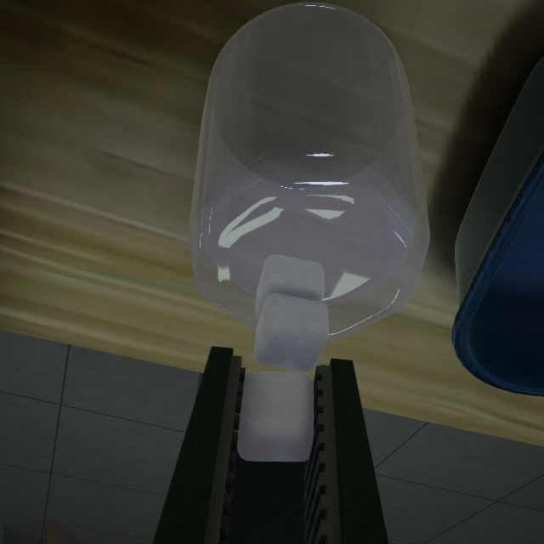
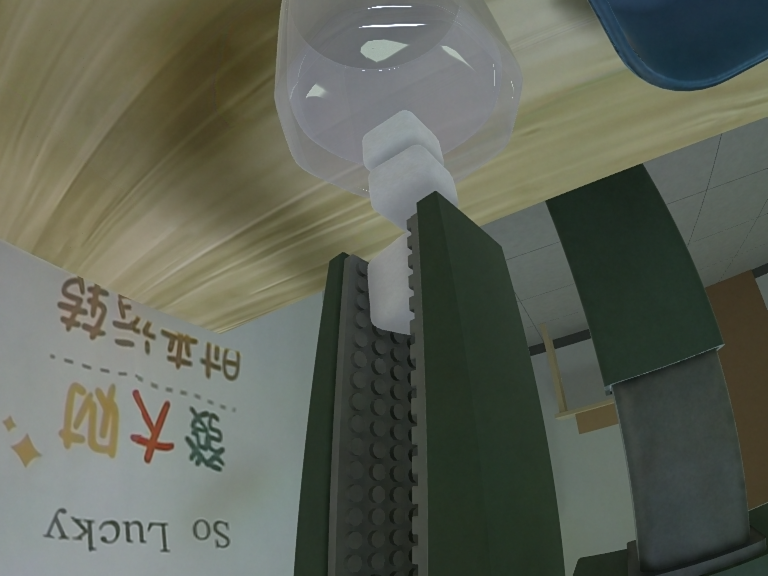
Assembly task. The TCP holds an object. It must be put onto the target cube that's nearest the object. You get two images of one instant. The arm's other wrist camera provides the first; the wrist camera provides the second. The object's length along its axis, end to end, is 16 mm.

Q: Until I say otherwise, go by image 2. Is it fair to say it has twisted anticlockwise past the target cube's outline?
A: Yes

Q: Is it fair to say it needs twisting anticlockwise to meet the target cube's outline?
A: No

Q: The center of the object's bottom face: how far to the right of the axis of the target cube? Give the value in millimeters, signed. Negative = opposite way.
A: -3.5

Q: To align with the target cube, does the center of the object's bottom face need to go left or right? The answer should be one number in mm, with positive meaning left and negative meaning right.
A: -3.5
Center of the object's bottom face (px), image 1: (277, 383)
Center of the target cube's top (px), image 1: (290, 353)
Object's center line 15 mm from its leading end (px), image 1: (274, 445)
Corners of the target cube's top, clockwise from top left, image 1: (266, 329), (329, 340), (311, 376), (254, 366)
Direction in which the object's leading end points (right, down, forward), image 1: [0.06, -0.69, 0.72]
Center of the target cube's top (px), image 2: (417, 211)
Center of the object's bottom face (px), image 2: (407, 251)
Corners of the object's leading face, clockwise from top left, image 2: (363, 260), (407, 223), (453, 241), (407, 273)
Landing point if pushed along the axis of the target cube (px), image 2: (401, 213)
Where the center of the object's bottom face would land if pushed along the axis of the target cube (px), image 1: (279, 347)

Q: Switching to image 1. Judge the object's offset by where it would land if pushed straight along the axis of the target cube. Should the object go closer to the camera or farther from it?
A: Farther
